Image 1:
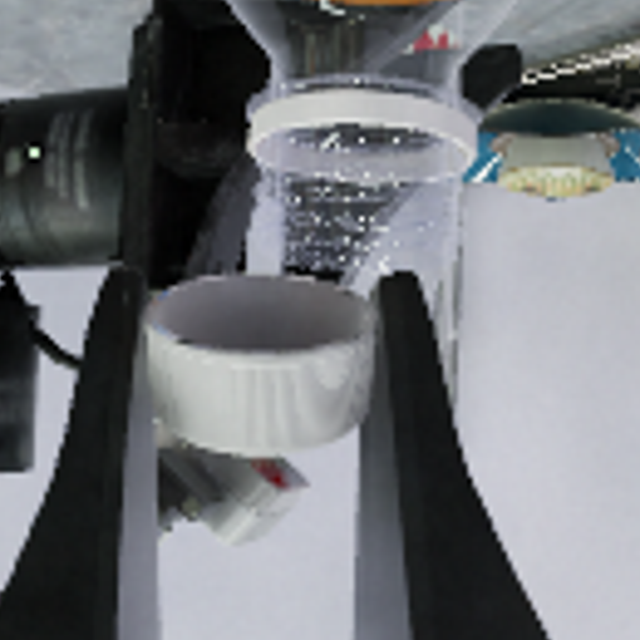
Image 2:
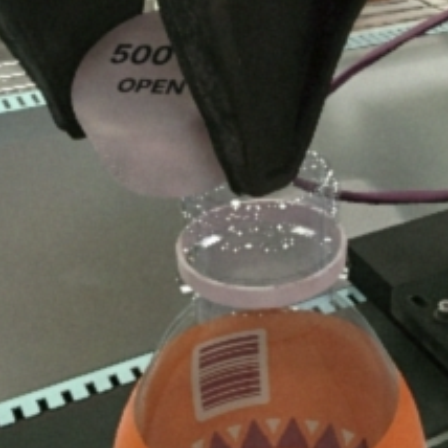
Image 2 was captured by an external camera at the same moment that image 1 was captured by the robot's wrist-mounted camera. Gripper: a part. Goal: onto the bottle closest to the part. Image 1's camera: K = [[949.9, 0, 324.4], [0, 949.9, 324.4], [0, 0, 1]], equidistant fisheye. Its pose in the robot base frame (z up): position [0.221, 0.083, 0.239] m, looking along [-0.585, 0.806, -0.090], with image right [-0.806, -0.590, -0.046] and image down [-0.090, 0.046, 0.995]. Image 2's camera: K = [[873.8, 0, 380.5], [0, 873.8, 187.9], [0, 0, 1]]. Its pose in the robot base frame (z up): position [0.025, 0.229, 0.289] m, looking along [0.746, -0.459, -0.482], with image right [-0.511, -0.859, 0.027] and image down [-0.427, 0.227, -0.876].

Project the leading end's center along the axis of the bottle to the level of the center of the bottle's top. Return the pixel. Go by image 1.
(264, 256)

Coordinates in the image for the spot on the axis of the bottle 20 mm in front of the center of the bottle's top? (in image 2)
(253, 61)

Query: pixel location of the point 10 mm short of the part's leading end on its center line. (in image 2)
(168, 84)

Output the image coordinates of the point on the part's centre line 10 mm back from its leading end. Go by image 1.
(260, 379)

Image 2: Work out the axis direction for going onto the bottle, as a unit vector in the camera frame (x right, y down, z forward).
[-0.03, 0.88, 0.48]

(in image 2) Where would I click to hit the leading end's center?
(188, 124)

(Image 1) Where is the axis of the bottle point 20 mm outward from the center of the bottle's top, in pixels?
(352, 414)

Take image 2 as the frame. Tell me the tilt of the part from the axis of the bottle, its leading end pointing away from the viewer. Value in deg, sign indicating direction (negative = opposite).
23

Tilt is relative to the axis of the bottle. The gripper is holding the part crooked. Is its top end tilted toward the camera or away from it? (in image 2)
toward

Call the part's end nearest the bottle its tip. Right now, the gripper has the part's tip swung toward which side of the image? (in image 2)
Right

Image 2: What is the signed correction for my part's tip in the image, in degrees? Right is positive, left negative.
-14°

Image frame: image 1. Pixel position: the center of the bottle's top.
(359, 258)

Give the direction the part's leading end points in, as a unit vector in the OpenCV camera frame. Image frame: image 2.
[0.15, 0.58, 0.80]

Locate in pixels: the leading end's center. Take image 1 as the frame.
(261, 309)

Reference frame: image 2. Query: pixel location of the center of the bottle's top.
(258, 173)

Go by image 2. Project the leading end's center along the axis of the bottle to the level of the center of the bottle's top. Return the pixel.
(192, 162)

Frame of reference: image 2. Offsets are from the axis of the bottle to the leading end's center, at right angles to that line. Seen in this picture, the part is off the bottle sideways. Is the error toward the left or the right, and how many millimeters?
Toward the left, 11 mm

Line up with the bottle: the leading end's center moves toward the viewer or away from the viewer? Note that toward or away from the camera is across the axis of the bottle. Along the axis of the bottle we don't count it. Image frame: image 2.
toward

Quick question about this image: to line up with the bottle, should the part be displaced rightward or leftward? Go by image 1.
It should be displaced rightward.

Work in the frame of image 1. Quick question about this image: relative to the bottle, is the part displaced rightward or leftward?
It's displaced leftward.
